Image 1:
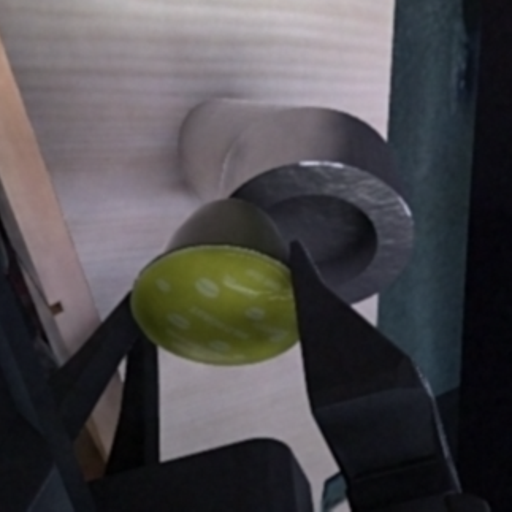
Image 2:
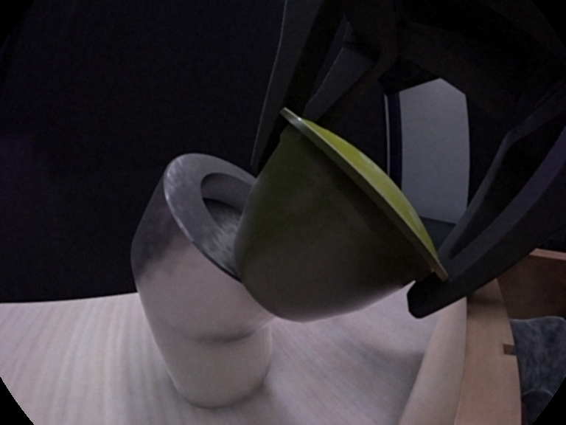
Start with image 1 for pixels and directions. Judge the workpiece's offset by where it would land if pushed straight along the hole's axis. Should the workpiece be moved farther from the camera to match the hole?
Yes
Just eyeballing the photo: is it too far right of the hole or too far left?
It's too far left.
